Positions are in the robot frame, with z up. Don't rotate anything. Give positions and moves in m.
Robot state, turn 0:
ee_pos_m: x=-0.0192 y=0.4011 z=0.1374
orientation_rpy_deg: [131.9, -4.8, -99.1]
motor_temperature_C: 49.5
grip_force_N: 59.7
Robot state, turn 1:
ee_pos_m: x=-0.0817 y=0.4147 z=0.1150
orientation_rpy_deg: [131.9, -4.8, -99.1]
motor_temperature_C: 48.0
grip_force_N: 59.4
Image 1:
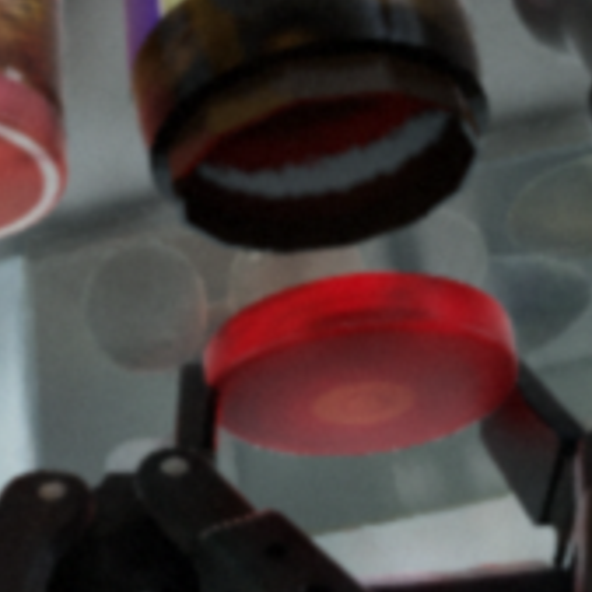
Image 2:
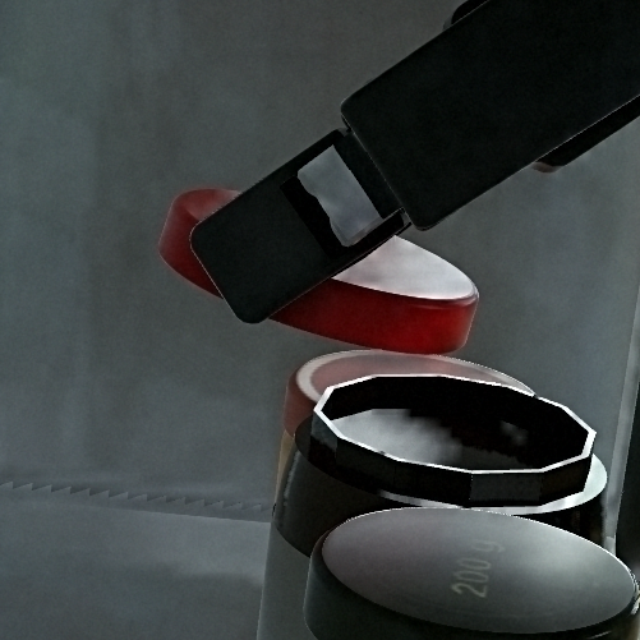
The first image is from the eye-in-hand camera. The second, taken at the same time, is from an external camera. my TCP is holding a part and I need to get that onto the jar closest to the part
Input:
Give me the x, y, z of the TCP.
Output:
x=-0.0817 y=0.4147 z=0.1150
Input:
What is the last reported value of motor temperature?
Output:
48.0 C
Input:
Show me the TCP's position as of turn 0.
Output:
x=-0.0192 y=0.4011 z=0.1374
